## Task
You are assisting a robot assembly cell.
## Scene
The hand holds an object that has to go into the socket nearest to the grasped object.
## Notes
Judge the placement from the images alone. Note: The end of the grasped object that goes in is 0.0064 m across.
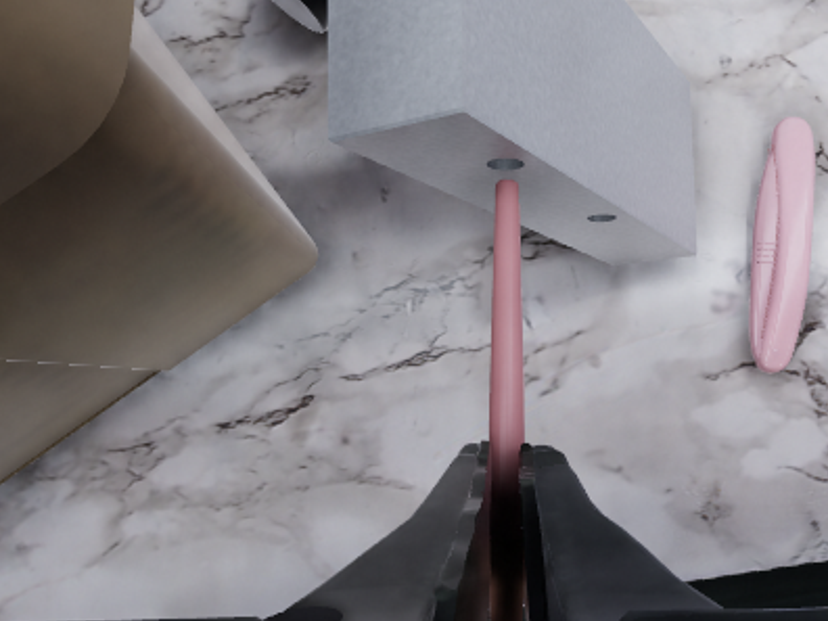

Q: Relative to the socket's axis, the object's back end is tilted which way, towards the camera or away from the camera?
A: Towards

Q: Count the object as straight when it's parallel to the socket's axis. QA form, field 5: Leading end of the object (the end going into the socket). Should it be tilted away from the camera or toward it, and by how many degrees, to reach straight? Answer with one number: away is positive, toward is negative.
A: -5°

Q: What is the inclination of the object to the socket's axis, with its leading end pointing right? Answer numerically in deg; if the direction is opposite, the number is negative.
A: +1

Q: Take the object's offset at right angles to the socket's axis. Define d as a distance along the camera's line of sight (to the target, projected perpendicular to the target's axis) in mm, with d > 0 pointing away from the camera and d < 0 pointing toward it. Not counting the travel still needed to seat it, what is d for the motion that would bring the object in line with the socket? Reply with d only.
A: -6.3

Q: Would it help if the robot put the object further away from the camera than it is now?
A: No
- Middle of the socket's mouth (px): (505, 164)
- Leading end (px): (507, 181)
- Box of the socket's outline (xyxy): [486, 158, 524, 170]
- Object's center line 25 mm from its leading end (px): (506, 305)
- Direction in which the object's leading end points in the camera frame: [-0.01, -0.98, 0.18]
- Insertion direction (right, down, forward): [-0.03, -0.99, 0.10]
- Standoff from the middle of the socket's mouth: 1.5 mm
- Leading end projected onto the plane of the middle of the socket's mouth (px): (507, 174)
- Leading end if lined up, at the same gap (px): (505, 171)
